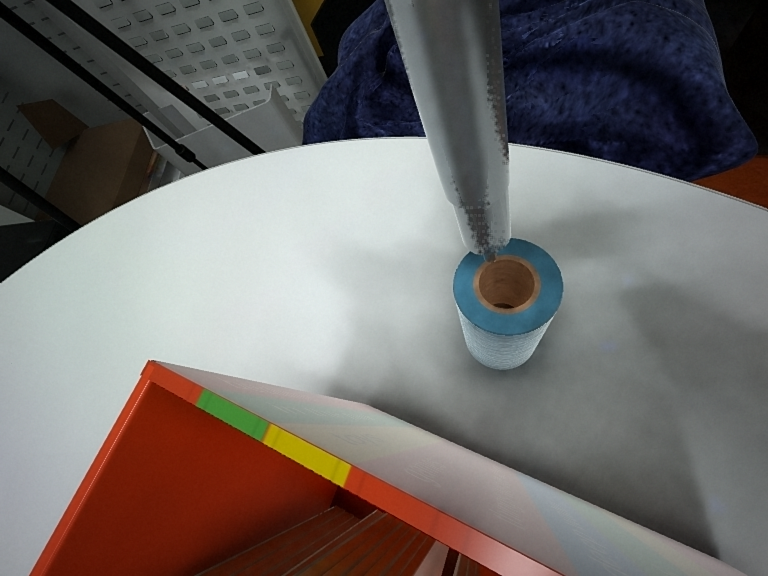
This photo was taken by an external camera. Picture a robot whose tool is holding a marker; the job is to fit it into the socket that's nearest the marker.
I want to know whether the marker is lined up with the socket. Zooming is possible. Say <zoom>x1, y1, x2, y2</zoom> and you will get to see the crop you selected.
<zoom>320, 130, 560, 370</zoom>
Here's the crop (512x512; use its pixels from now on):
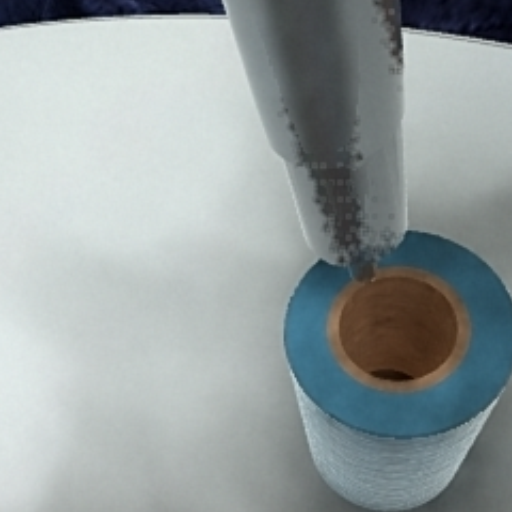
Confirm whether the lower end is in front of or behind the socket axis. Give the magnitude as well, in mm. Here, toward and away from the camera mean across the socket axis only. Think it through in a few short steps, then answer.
Lower end at [363, 276], socket at [396, 327]
Gap along the axis ≈ 5.7 mm
Pushed straight in, it lands at [363, 298]
Its miss has a component of 27.1 px away from the viewer
Scale that way ≈ 8.43 px/mm
Offset = 27.1 / 8.43 = 3.2 mm
Answer: 3.2 mm behind
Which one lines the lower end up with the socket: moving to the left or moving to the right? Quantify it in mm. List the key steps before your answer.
Lower end at [363, 276], socket at [396, 327]
Gap along the axis ≈ 5.7 mm
Pushed straight in, it lands at [363, 298]
Its miss has a component of 35.1 px to the left
Scale that way ≈ 9.59 px/mm
Offset = 35.1 / 9.59 = 3.7 mm
Answer: 3.7 mm right
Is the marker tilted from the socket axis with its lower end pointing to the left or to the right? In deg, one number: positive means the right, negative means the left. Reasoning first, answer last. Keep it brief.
Lower end at [363, 276]
30 mm back along its center line: [327, 77]
If it were straight, that would be at [366, 88]
The difference has a component of 40.6 px to the left
At about 14.92 px/mm, that's 40.6 / 14.92 = 2.7 mm
Its top leans asin(2.7 / 30) = 5° that way, so its lower end points to the right
Answer: +5
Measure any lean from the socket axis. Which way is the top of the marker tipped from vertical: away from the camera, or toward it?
away
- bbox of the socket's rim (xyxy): [338, 276, 458, 381]
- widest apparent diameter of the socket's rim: 120 px
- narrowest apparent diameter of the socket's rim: 105 px
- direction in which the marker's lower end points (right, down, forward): [0.34, 0.40, 0.85]
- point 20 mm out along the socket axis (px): [407, 239]
